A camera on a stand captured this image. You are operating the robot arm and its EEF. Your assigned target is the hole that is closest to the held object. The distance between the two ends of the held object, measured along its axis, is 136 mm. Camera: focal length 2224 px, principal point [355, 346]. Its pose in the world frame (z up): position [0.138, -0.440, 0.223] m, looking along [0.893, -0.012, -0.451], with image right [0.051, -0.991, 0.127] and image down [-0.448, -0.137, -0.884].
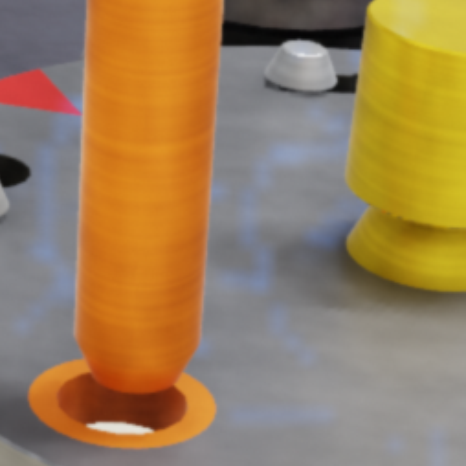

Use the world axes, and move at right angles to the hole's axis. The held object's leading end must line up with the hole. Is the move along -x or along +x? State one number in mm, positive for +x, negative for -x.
-0.2

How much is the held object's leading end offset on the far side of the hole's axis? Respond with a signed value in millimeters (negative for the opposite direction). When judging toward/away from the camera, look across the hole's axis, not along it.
0.1

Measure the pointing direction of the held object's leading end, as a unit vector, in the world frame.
[0.01, -0.04, -1.00]

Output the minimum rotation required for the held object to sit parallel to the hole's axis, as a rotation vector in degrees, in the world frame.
[2, 0, 0]

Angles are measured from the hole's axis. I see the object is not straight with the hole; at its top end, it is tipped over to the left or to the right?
It is tipped to the left.

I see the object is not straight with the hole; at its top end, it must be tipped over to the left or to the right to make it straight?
It must be tipped to the right.

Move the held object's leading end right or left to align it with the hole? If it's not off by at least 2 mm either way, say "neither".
neither

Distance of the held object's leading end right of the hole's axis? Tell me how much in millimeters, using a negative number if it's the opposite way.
1.0

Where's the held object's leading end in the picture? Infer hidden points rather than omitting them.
[135, 372]

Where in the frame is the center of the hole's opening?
[122, 401]

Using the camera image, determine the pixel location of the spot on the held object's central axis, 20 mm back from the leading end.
[145, 179]

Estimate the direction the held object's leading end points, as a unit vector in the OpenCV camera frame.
[-0.09, 0.89, 0.46]

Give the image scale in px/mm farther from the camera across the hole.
5.0

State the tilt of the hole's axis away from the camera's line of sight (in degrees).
61

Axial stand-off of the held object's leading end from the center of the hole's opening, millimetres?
3.2 mm

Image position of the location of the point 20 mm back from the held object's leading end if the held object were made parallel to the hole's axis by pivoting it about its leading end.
[153, 180]

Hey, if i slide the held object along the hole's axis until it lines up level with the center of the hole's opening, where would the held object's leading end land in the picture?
[132, 401]
